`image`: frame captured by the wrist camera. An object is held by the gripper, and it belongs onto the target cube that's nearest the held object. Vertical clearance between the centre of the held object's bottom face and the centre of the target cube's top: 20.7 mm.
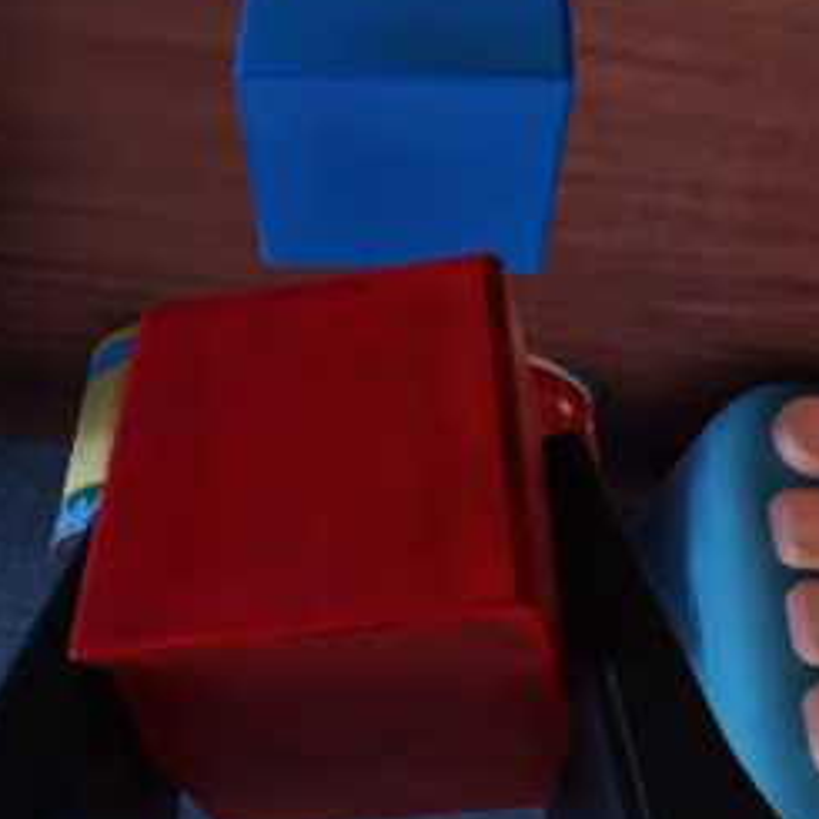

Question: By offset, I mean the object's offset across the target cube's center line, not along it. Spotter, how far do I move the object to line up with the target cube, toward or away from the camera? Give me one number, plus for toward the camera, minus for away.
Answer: +3 mm

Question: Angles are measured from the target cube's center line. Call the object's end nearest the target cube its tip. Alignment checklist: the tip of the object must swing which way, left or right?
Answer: right

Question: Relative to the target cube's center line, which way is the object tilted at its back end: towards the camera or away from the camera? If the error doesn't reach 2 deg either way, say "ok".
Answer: towards

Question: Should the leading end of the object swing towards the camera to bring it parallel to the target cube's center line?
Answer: yes

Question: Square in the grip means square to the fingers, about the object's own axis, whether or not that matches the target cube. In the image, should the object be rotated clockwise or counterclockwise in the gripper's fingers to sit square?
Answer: clockwise

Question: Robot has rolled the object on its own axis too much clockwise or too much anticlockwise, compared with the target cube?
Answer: anticlockwise

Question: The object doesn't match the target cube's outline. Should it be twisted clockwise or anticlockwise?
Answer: clockwise
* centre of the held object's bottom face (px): (360, 396)
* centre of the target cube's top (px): (403, 185)
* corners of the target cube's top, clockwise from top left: (227, 69), (581, 80), (544, 279), (261, 269)
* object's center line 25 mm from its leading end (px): (351, 677)
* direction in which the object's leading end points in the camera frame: [0.00, -0.71, 0.71]
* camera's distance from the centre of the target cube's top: 10.6 cm
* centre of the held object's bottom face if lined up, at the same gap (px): (393, 379)
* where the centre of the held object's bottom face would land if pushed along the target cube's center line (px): (373, 205)
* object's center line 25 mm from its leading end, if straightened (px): (340, 700)
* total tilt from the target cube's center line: 10 deg
